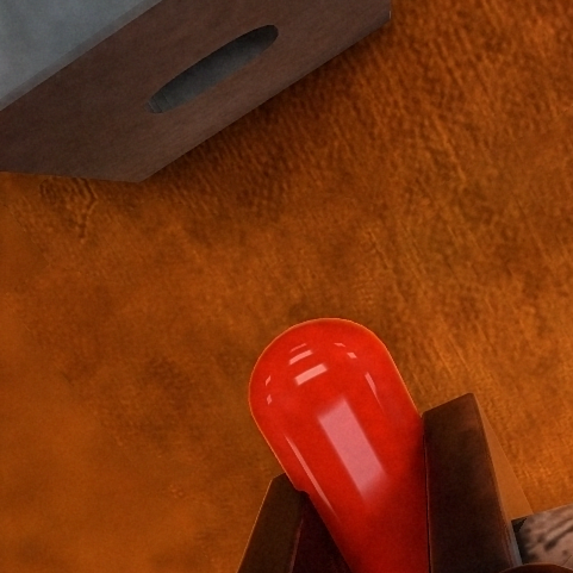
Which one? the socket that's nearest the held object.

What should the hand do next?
Swing the held object's back end 4 deg right, pivoting on its leading end. Move the held object 8.3 mm right and 9.7 mm away from the camera. Then slide it straight in.
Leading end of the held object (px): (291, 328)
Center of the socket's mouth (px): (212, 70)
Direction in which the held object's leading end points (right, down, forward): [-0.45, -0.87, -0.21]
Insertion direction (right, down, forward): [-0.51, -0.84, -0.20]
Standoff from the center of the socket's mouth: 31.2 mm
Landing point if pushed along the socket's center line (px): (136, 84)
